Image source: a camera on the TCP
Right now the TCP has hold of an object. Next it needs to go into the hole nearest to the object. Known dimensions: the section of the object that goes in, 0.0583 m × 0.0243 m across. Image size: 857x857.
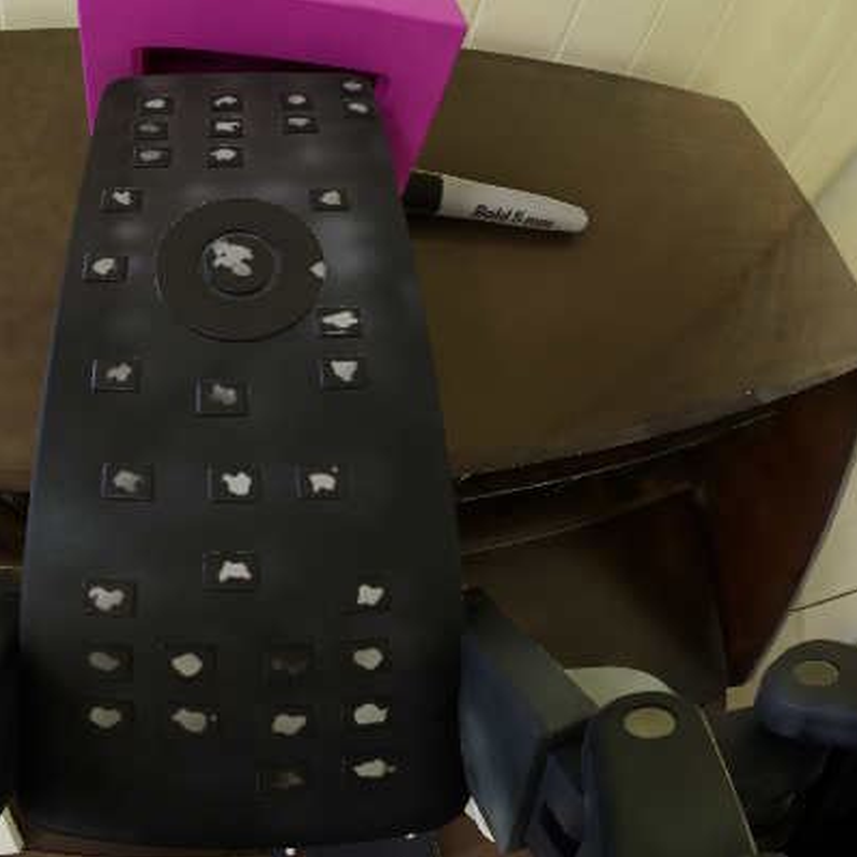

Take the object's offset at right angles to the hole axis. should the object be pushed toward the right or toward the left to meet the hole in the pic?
toward the right
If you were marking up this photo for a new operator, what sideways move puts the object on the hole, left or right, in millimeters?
Right, 4.1 mm
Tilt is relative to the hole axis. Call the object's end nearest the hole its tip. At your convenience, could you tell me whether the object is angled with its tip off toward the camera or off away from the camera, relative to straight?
Toward
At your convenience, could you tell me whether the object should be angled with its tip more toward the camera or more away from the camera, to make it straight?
Away
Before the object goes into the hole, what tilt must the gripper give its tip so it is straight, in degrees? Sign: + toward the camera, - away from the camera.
-2.9°
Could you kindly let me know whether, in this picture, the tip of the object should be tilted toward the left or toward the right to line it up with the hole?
The tip should be tilted toward the right.
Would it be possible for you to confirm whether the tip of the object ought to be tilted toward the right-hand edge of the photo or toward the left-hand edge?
It ought to be tilted toward the right-hand edge.
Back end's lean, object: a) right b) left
a
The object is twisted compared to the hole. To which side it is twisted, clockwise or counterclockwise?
Counterclockwise
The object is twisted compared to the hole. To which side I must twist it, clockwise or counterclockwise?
Clockwise
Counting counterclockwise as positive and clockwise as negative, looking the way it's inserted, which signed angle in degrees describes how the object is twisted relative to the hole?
5.3°
